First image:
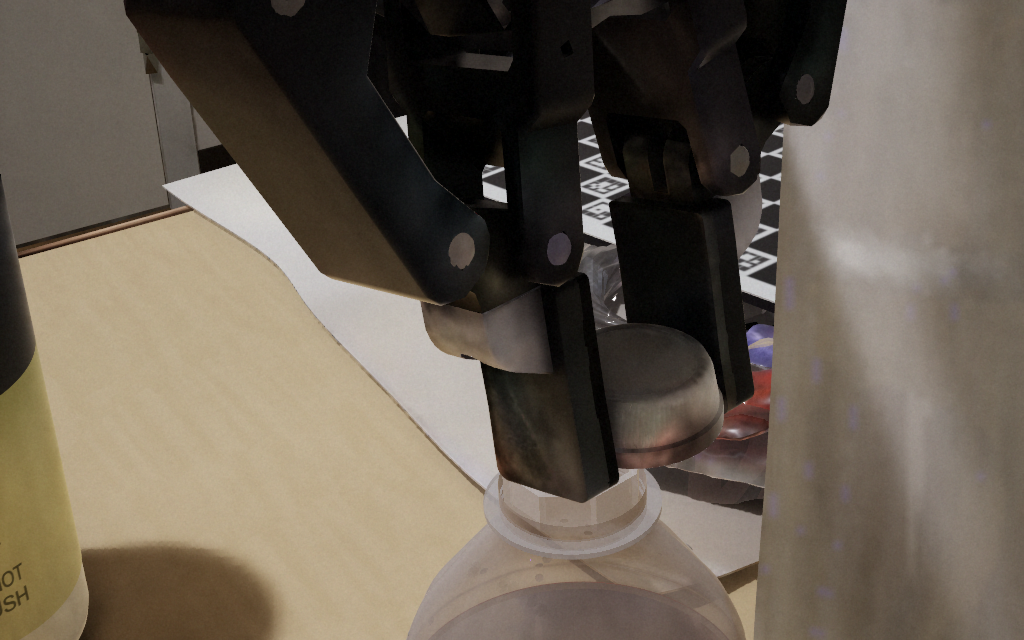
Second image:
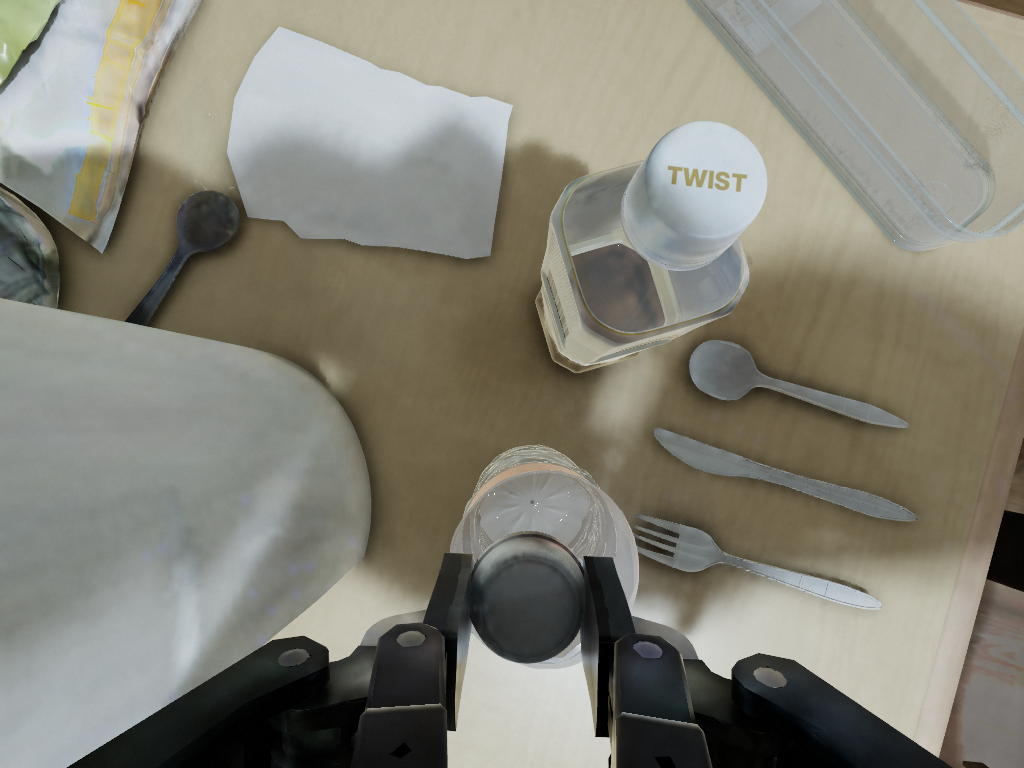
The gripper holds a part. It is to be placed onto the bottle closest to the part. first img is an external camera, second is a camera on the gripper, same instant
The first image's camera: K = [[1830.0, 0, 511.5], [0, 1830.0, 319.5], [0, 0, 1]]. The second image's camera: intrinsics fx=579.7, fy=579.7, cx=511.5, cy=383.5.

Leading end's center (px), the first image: [635, 418]
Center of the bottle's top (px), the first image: [571, 456]
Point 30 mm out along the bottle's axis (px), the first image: [566, 305]
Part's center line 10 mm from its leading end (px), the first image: [633, 367]
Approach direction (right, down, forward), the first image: [0.04, 0.86, 0.51]
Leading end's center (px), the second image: [527, 591]
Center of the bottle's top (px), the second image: [549, 617]
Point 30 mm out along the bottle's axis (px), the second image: [558, 668]
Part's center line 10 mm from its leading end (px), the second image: [528, 606]
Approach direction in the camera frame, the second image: [0.00, 0.05, 1.00]
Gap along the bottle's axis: 8.7 mm
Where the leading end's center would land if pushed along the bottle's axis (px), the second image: [526, 581]
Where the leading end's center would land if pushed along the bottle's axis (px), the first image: [635, 461]
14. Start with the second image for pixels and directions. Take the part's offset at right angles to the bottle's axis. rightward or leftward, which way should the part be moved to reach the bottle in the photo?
rightward
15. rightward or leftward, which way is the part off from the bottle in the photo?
leftward
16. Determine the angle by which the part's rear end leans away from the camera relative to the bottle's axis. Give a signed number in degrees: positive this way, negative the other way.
1.3
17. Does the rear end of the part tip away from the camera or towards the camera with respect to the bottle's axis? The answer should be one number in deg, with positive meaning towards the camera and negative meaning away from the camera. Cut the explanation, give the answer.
-1.3
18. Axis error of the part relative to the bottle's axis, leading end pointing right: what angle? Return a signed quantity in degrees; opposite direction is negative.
0.0
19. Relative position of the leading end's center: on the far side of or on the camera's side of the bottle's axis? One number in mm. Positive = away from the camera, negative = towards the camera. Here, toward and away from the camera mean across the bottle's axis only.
-10.0
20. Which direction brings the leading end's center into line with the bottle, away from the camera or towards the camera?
Away
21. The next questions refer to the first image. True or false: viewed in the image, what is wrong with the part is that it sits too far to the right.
True
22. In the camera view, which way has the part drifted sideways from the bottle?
To the right
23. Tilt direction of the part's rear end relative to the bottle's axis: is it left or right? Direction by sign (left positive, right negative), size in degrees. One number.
1.1
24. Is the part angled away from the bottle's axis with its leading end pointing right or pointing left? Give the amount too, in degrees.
1.1 deg right
